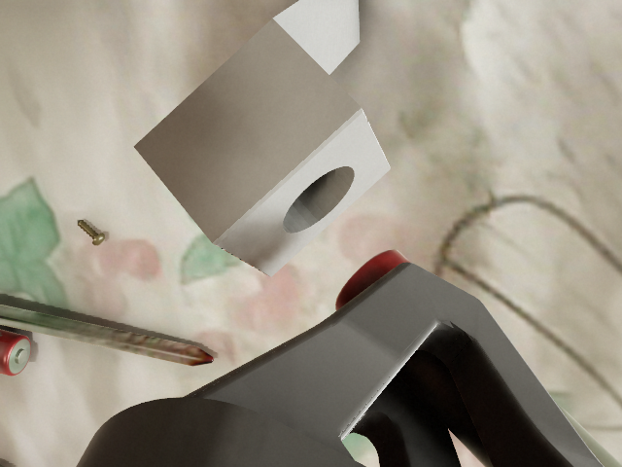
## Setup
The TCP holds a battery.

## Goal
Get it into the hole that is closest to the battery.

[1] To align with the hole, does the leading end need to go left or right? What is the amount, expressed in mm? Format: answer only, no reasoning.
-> right, 3.1 mm
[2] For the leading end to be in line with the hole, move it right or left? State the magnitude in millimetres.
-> right, 3.1 mm
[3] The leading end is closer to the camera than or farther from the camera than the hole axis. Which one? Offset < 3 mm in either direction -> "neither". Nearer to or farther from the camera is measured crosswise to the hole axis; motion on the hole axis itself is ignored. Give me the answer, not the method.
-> neither
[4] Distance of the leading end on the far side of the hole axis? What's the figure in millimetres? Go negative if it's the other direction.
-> 0.1
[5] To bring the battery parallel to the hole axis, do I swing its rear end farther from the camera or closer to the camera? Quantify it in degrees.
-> farther, 1.3°
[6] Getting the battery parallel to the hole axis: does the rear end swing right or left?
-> left
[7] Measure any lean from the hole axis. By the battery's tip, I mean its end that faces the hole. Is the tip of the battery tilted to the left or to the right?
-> The tip is tilted to the left.
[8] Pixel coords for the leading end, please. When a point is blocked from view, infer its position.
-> (359, 273)
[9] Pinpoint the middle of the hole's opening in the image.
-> (319, 200)
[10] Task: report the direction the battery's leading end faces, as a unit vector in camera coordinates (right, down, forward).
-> [-0.66, -0.66, 0.36]
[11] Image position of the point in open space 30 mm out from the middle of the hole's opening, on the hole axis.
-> (440, 334)
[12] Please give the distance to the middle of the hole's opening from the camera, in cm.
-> 12.6 cm
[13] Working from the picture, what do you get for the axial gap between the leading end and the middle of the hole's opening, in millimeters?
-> 14.2 mm
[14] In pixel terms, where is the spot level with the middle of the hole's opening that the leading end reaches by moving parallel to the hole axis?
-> (305, 213)
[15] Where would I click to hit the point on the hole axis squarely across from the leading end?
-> (373, 260)
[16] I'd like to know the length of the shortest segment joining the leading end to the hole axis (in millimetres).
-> 3.1 mm
